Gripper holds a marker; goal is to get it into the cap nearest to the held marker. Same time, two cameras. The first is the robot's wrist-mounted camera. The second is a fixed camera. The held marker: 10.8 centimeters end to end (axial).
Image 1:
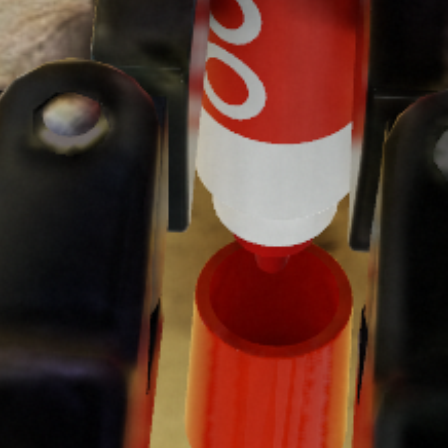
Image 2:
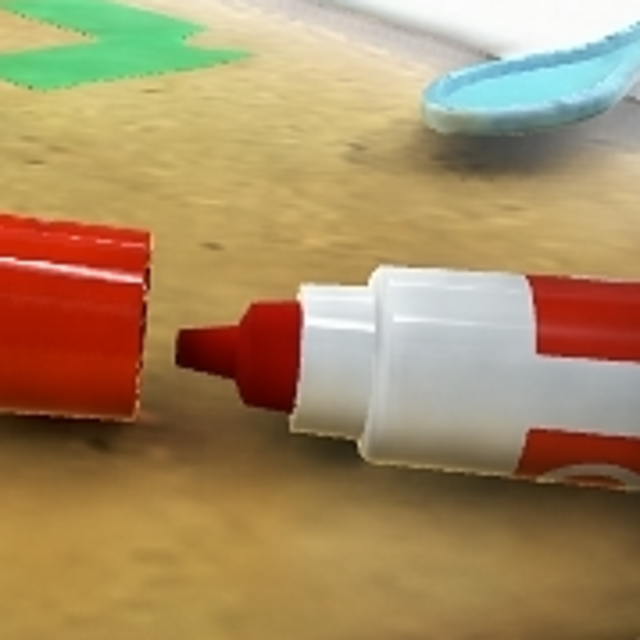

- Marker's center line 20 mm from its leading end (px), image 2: (420, 367)
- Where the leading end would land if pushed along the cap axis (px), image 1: (270, 278)
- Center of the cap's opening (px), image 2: (144, 326)
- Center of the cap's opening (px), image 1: (274, 293)
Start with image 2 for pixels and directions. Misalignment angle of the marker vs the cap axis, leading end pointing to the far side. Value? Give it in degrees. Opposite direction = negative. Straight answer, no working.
0
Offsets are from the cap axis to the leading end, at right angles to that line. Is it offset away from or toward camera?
Away
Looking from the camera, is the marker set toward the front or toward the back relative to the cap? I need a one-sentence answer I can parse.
It is set toward the back.
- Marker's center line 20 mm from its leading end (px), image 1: (278, 129)
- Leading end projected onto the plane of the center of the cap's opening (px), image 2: (142, 344)
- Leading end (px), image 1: (271, 260)
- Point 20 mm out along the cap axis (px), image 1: (283, 163)
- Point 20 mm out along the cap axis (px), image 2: (387, 348)
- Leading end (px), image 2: (176, 347)
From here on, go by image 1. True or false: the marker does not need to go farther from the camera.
True
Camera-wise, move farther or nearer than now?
Nearer
